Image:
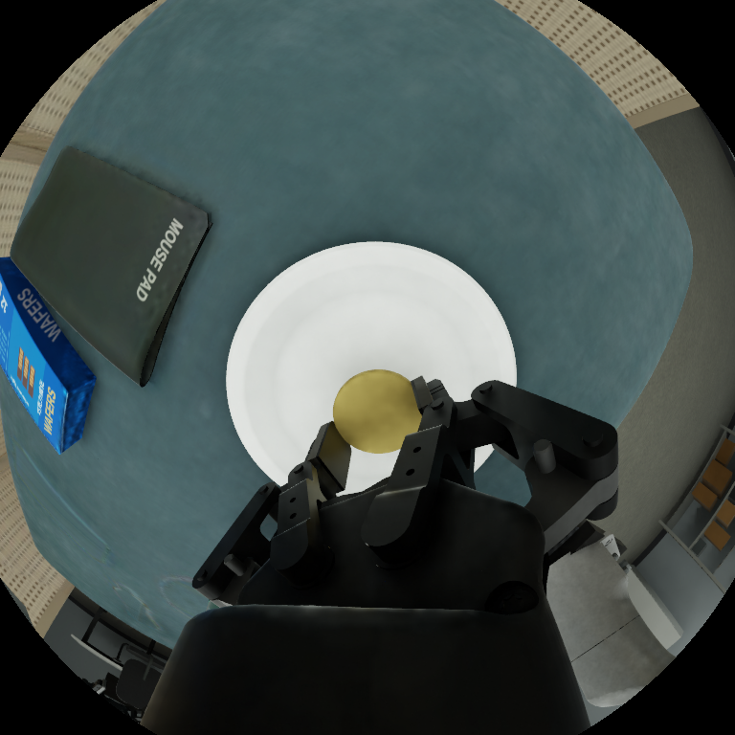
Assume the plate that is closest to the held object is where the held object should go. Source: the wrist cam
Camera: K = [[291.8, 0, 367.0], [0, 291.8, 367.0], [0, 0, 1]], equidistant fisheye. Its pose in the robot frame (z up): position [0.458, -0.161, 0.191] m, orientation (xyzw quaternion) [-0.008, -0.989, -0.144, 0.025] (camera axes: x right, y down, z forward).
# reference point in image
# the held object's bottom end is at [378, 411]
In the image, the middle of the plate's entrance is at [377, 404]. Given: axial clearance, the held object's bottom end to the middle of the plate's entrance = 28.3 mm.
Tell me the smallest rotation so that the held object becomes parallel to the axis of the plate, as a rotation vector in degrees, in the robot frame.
[1, -6, 0]

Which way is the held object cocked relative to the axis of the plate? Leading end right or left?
Right

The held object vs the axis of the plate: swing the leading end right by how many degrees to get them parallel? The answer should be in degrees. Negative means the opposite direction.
-6

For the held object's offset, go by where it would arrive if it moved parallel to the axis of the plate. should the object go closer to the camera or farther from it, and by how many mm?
farther from the camera, 8.5 mm

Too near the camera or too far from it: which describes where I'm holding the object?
Too near the camera.

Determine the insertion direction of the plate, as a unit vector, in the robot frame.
[0.00, 0.00, -1.00]

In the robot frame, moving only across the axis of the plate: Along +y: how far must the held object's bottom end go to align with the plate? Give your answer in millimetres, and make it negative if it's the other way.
8.3

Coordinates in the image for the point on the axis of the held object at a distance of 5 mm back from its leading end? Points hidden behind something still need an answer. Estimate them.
[378, 415]

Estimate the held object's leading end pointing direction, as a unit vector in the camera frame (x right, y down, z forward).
[0.05, -0.30, 0.95]

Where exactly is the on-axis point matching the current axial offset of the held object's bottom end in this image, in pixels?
[381, 424]

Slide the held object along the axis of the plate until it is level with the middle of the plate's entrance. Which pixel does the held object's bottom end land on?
[374, 392]
